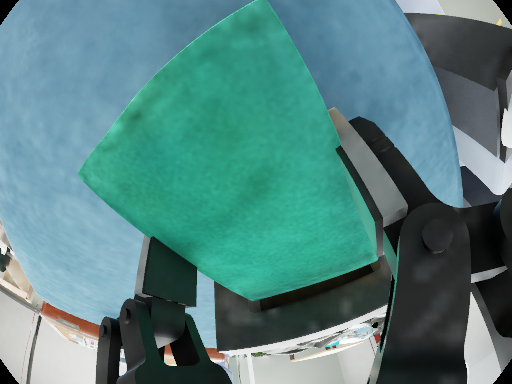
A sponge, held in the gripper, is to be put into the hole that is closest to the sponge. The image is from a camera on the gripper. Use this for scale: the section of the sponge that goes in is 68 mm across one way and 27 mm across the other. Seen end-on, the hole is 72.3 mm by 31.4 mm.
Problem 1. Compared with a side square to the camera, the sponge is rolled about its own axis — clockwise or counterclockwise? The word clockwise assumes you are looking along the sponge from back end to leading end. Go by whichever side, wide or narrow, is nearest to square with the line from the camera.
clockwise
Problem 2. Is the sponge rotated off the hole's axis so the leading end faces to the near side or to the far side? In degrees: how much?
near side, 3.0 deg
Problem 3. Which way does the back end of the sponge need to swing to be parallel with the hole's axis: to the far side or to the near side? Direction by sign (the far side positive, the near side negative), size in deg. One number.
-3.0
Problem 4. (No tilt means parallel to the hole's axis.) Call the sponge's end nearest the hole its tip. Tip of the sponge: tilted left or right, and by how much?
Right by 9.1°
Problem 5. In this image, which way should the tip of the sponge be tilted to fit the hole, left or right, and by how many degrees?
Left, 9.1 degrees
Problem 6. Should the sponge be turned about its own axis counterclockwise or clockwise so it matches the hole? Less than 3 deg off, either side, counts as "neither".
counterclockwise
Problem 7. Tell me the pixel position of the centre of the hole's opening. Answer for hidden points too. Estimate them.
(307,269)
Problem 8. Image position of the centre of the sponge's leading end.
(307,263)
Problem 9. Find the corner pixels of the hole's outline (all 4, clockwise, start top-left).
(243,265), (357,223), (381,267), (249,314)
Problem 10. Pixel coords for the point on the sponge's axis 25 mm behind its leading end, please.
(286,240)
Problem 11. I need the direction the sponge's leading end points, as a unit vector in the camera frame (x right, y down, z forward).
[0.53, 0.63, 0.56]
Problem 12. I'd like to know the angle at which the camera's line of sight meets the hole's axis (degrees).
26.1 deg
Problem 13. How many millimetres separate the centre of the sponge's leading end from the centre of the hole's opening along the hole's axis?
6 mm
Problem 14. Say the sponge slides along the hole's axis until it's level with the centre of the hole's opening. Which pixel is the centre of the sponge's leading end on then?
(309,268)
